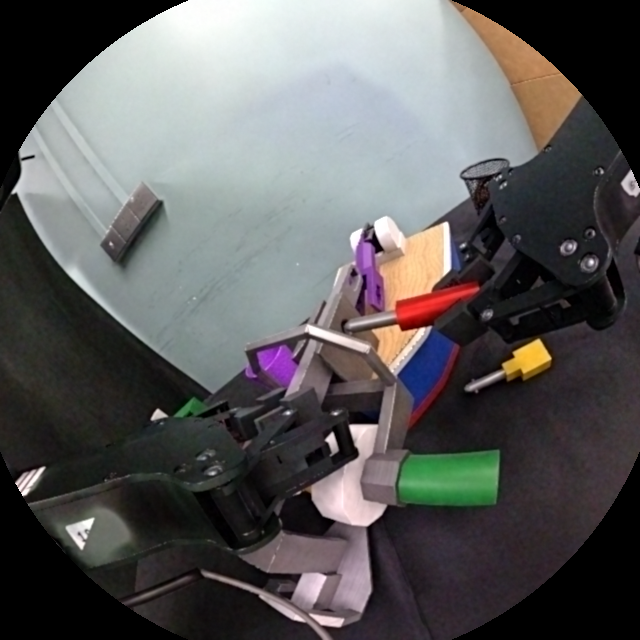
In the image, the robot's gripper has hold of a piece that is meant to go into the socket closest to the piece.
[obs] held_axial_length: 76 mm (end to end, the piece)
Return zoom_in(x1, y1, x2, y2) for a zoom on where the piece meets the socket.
zoom_in(290, 280, 390, 380)
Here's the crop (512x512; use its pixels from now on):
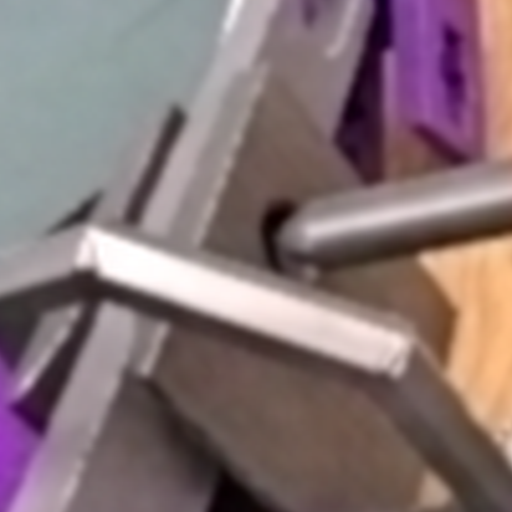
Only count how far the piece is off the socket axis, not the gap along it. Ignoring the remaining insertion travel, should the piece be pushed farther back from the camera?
Yes.
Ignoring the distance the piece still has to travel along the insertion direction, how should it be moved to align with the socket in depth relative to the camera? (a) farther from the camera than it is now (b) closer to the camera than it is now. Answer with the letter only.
a
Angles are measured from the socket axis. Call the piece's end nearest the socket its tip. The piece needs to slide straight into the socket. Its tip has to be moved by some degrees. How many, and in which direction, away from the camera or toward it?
4 degrees, away from the camera.
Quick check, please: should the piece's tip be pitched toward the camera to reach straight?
No
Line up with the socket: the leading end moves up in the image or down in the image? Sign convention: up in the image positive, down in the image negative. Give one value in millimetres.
0
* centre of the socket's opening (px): [289, 243]
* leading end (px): [287, 243]
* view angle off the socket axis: 57°
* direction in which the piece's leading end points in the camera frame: [-0.79, 0.19, 0.58]
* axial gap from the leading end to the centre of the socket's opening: 4 mm
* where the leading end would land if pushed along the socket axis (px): [258, 251]
